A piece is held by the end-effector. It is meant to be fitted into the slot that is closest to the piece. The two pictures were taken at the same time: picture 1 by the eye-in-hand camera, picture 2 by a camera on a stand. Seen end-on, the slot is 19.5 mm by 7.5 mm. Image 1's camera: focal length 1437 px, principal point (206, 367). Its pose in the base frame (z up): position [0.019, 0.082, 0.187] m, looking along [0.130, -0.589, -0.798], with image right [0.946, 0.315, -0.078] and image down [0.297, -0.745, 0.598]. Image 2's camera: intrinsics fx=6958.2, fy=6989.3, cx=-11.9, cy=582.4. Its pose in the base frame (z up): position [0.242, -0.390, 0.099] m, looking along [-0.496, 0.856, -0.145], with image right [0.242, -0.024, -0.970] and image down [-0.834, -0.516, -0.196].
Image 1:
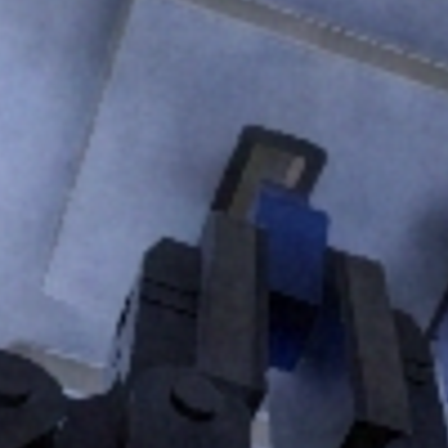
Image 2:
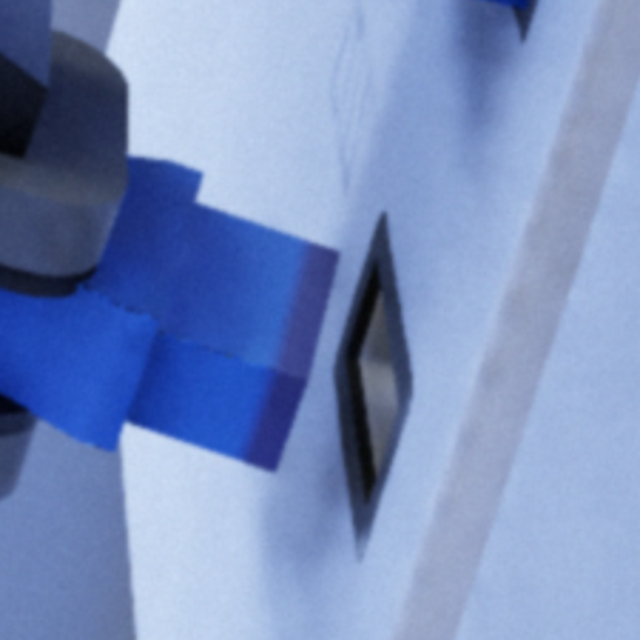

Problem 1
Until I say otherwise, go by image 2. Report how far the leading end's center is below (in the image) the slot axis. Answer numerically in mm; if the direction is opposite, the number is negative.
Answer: -0.4

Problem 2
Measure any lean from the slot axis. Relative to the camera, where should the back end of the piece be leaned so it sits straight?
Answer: Toward the camera

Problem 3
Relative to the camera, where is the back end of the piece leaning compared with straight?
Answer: Away from the camera

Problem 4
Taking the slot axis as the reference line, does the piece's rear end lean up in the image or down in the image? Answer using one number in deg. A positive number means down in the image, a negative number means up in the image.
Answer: -7

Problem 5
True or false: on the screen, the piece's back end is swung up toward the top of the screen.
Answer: True

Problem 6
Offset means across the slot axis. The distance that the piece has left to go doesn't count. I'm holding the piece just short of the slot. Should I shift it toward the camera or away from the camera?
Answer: I should shift it away from the camera.

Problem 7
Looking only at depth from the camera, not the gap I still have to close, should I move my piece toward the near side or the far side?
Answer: Toward the far side.

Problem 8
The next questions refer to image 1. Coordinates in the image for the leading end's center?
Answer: (261, 245)

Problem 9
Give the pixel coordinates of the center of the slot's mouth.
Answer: (257, 209)

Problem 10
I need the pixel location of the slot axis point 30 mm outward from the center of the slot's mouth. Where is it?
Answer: (245, 336)

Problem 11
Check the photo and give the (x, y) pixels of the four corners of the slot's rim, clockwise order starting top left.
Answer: (255, 141), (308, 159), (259, 273), (209, 257)

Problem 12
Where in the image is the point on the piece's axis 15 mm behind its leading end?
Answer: (267, 291)

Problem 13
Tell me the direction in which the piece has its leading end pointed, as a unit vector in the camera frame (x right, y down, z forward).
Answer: [-0.02, -0.46, 0.89]

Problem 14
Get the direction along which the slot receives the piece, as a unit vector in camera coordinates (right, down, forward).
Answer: [0.08, -0.60, 0.80]

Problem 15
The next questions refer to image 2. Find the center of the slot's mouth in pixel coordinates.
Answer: (371, 380)

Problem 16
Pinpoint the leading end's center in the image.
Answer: (309, 360)

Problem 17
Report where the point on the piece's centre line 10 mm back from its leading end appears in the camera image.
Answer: (154, 308)

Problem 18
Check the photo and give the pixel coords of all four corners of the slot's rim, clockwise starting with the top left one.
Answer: (376, 252), (399, 406), (365, 511), (344, 354)

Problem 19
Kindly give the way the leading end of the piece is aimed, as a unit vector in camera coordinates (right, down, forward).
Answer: [0.95, 0.32, 0.01]

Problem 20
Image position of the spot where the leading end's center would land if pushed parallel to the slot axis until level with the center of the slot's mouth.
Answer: (381, 376)

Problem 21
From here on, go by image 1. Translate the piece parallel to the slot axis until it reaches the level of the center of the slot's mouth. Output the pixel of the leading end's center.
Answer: (263, 227)
